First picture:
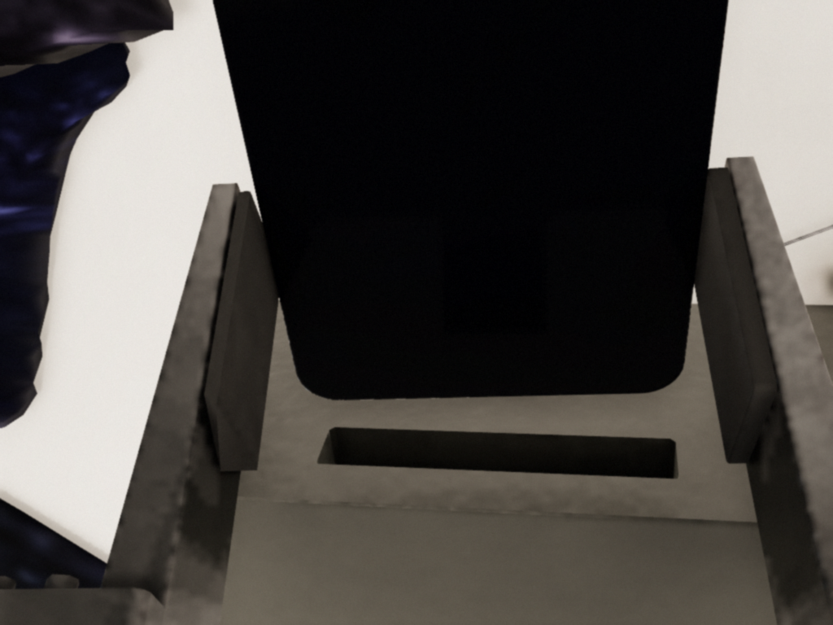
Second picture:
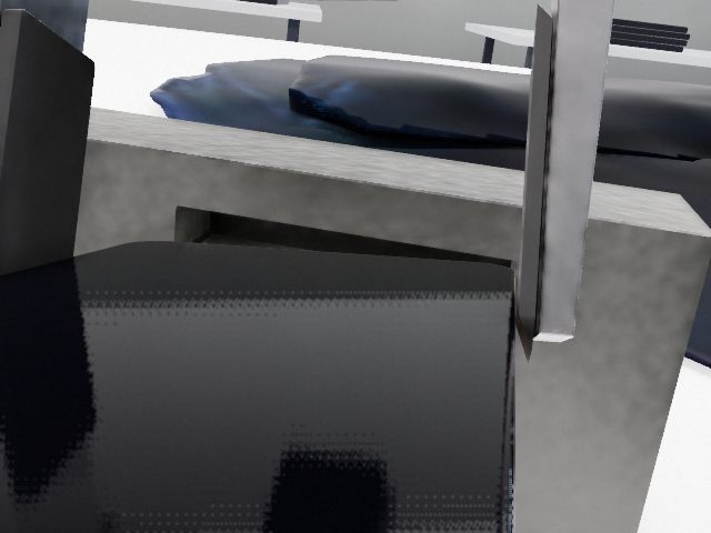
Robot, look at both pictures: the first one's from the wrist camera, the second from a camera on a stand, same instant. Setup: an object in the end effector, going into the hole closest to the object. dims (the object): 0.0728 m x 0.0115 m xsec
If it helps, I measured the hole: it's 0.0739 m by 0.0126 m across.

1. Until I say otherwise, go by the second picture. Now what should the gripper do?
Swing the object's rear end 8.8 deg down in the image, pivoting on its leading end. Twist it 5.9 deg clockwise, as seen from its rear end. Shift the object 2 mm down in the image. Then push it straight in.
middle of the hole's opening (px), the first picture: [494, 451]
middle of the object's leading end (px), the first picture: [488, 377]
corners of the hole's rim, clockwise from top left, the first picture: [330, 427], [675, 438], [678, 478], [315, 463]
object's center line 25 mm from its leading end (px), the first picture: [482, 276]
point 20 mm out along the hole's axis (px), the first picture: [489, 372]
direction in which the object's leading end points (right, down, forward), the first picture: [0.08, 0.77, 0.63]
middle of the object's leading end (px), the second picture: [319, 281]
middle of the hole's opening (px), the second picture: [338, 260]
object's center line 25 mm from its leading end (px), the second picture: [283, 306]
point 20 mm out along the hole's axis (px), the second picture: [317, 290]
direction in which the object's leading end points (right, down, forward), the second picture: [0.19, -0.15, 0.97]
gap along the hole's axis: 20 mm
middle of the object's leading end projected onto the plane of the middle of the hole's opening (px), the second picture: [339, 251]
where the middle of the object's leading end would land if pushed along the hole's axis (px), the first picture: [493, 457]
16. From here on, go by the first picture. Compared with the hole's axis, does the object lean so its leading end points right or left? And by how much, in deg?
0.4 deg left
